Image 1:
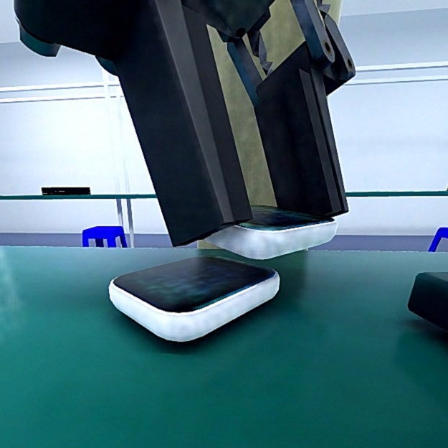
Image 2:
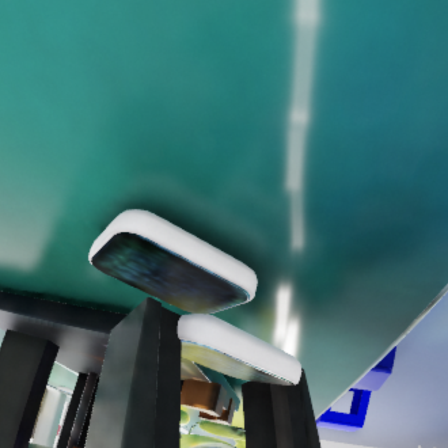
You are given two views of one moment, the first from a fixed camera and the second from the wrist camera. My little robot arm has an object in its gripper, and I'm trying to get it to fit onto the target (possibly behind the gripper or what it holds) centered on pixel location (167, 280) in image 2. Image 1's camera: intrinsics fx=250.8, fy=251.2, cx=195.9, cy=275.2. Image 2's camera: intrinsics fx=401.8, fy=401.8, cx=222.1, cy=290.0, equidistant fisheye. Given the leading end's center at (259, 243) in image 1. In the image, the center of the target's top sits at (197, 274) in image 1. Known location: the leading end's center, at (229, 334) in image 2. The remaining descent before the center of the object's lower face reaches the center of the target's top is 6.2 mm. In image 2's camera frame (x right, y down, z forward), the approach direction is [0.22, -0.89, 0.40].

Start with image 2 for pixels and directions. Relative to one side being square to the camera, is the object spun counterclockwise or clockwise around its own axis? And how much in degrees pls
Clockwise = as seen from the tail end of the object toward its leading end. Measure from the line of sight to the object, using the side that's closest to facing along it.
36° clockwise
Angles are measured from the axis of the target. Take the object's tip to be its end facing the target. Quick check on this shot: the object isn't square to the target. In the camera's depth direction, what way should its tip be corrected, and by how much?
Away from the camera, 6°
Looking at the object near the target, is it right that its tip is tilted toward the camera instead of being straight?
Yes
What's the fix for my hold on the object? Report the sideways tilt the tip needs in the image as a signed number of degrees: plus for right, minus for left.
-3°
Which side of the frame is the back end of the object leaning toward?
Left
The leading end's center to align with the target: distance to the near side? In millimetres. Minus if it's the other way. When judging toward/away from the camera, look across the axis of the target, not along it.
15.9
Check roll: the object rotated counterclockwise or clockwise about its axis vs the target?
Clockwise
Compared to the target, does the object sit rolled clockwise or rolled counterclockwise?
Clockwise
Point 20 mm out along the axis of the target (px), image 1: (196, 208)
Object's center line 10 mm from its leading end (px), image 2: (220, 362)
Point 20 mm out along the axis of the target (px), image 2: (148, 342)
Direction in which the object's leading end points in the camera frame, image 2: [0.28, -0.91, 0.31]
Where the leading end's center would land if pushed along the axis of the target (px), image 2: (233, 317)
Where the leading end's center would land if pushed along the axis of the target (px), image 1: (257, 259)
